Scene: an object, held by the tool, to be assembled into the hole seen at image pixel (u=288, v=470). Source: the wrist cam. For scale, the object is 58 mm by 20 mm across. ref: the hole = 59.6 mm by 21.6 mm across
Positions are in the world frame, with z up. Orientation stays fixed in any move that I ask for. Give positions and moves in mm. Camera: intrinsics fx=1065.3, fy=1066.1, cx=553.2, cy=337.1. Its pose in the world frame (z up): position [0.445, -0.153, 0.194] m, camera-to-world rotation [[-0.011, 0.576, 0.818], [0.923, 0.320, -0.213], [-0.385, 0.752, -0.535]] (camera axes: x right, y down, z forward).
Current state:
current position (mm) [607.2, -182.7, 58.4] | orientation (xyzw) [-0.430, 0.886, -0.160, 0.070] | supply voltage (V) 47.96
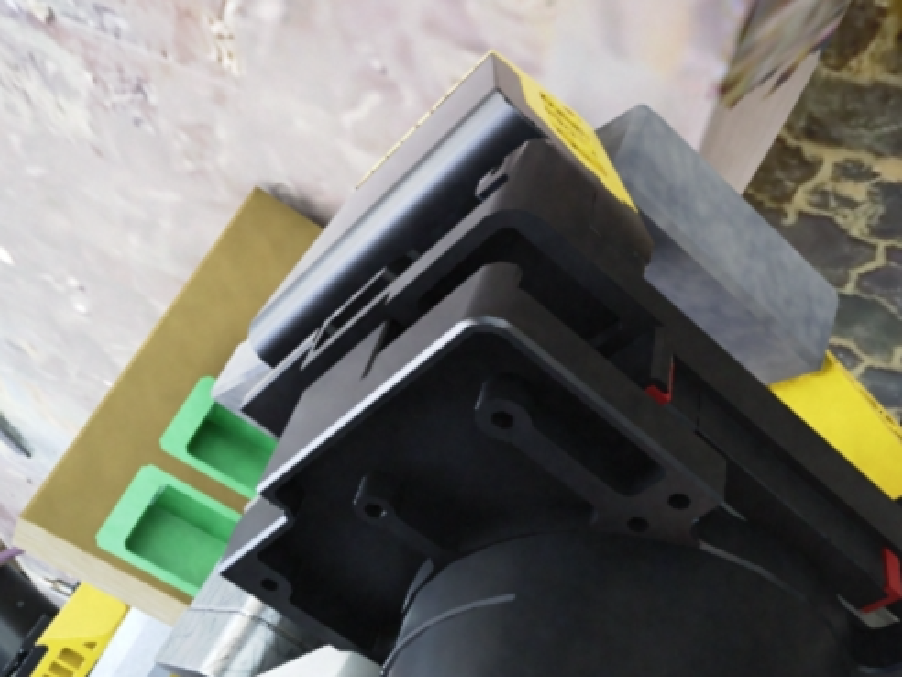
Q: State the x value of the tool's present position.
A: 607.2 mm
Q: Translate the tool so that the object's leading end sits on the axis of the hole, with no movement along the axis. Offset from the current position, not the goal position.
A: [2.4, 4.3, 10.8]
